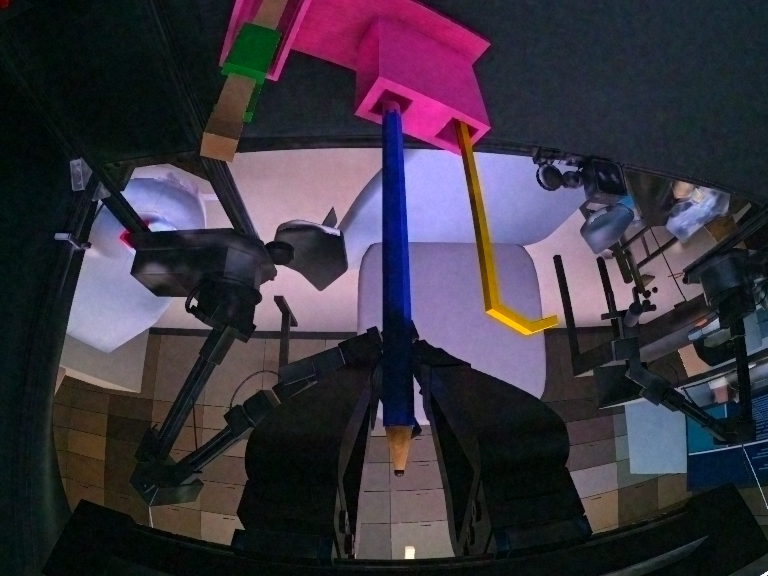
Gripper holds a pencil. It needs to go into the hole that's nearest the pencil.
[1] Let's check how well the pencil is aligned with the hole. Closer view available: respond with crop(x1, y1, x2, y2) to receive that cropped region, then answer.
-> crop(320, 50, 420, 150)
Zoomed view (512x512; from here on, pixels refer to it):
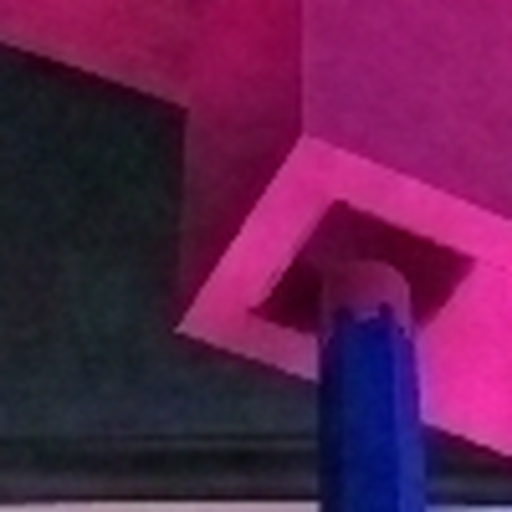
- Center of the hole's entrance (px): [362, 285]
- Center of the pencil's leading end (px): [365, 290]
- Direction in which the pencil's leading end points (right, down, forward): [0.00, -0.88, 0.48]
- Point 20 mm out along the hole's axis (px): [367, 393]
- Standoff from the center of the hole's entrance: 1.2 mm
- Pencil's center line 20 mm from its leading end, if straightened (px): [370, 399]
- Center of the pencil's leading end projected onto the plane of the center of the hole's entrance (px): [365, 284]
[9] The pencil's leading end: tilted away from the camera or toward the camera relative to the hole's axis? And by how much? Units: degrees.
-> 5.5 degrees away
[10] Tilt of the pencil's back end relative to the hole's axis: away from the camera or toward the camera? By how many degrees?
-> 5.5 degrees toward
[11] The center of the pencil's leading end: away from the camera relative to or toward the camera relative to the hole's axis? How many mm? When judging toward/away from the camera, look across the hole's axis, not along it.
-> 0.1 mm toward
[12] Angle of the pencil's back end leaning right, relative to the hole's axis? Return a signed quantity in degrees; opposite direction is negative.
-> -0.5
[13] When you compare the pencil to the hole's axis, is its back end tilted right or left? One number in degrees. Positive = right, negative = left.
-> -0.5
